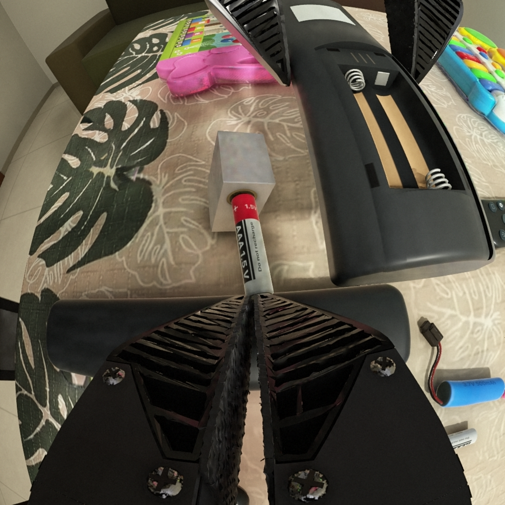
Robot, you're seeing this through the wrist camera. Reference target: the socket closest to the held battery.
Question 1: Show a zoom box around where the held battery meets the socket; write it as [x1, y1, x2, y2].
[170, 150, 310, 290]
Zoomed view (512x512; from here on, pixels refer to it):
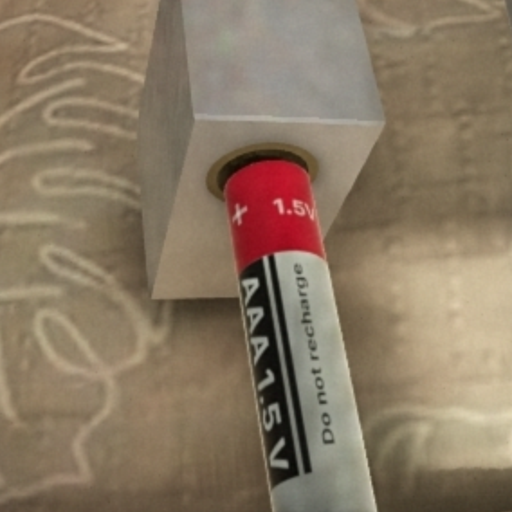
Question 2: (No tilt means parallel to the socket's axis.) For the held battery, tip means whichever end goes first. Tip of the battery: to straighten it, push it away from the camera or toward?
Toward
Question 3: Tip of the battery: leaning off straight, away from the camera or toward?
Away
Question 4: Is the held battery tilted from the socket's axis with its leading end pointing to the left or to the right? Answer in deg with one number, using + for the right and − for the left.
-1
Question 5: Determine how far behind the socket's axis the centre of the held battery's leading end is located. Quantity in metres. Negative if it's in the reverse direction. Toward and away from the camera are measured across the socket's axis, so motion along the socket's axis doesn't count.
-0.002
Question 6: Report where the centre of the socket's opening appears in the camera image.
(262, 175)
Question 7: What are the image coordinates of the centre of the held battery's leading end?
(265, 176)
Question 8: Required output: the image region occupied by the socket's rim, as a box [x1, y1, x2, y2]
[216, 149, 307, 200]
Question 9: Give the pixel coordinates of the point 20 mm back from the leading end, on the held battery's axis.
(291, 321)
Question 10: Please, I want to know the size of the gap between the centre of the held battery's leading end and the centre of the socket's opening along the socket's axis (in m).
0.002
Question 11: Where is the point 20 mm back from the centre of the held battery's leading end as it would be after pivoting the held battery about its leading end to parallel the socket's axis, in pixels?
(288, 327)
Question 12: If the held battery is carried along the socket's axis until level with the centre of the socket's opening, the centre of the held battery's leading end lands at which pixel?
(263, 164)
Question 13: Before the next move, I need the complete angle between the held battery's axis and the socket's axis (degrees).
4
